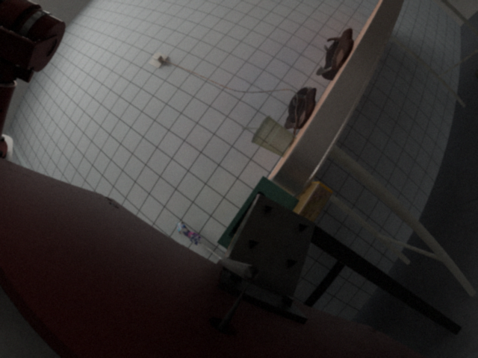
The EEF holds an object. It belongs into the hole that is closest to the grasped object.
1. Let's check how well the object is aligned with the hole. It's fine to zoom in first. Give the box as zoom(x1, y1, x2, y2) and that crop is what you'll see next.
zoom(200, 160, 300, 260)
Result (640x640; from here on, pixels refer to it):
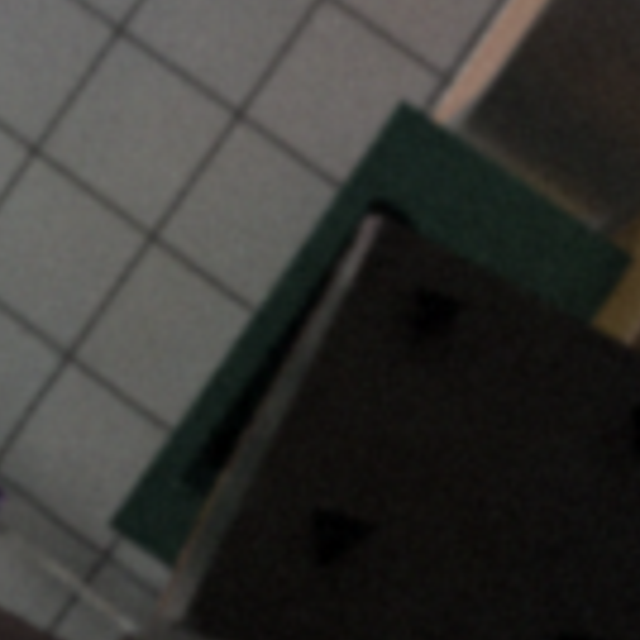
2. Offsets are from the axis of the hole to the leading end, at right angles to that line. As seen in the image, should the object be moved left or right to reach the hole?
Left
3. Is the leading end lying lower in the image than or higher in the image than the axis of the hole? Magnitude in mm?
lower, 0.4 mm
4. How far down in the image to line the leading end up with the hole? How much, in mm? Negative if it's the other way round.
-0.4
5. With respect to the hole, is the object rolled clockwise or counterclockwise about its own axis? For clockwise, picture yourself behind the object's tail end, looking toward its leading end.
counterclockwise
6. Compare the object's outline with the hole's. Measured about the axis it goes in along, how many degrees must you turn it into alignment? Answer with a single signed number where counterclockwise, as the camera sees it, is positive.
-6 degrees
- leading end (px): (307, 375)
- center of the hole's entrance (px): (299, 355)
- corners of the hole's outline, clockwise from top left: (377, 194), (423, 225), (223, 511), (178, 480)
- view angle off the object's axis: 20°
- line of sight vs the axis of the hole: 8°
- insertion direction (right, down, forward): [0.08, 0.05, 1.00]
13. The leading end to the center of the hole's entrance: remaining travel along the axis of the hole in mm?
Hard to tell when looking along the axis: roughly 12 to 45 mm. A side view would settle it.
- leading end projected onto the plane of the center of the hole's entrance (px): (312, 357)
